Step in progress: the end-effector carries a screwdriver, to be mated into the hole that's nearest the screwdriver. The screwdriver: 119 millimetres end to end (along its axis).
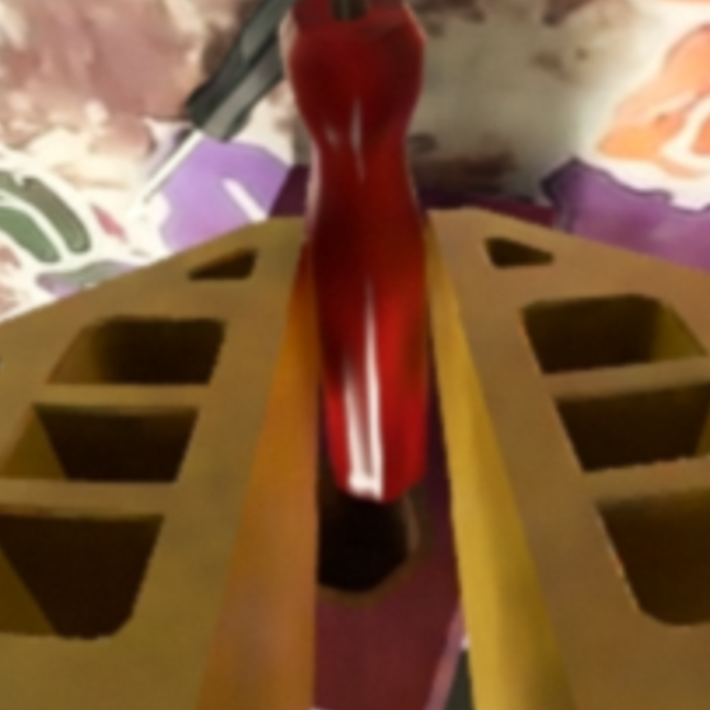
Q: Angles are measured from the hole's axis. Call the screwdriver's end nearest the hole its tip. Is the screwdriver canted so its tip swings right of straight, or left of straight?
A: Left
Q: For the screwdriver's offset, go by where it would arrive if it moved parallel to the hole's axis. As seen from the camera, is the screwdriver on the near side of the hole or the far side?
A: far
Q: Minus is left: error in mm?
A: 4.3 mm
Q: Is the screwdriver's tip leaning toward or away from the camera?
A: It's leaning toward the camera.
